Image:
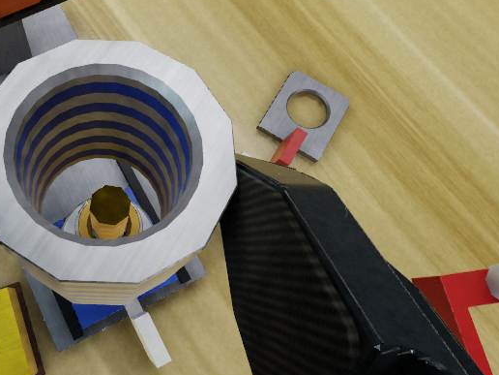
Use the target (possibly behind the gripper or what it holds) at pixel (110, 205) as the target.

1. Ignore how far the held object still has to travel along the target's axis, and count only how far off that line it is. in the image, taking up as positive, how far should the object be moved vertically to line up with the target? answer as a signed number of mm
+4.0 mm
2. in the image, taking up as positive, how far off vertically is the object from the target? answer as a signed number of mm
-4.0 mm
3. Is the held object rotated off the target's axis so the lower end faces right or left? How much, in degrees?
Left, 0.9°
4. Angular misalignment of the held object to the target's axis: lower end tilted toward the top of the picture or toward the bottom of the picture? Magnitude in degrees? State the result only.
Down, 4.5°
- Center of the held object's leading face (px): (101, 214)
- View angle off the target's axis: 12.2°
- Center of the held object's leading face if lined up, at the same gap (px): (110, 200)
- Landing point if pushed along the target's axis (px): (101, 219)
